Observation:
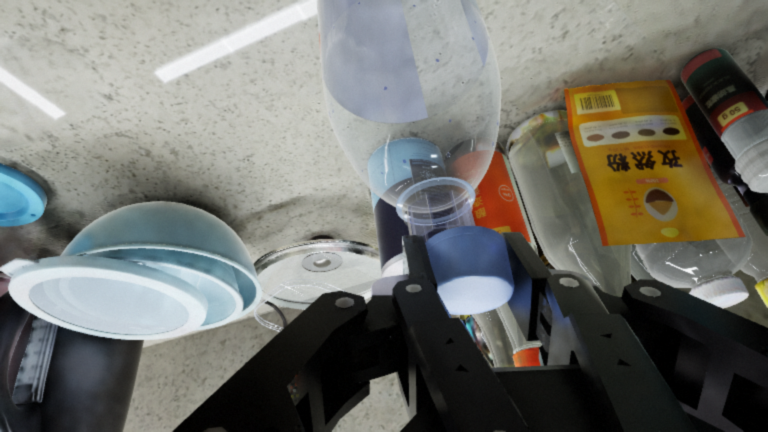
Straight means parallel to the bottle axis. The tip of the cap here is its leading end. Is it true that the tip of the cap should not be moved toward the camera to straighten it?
No
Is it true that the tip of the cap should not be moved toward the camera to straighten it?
No
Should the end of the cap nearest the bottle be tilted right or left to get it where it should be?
left
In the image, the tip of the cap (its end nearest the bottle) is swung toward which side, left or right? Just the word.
right
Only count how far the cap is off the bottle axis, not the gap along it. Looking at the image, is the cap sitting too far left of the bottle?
No
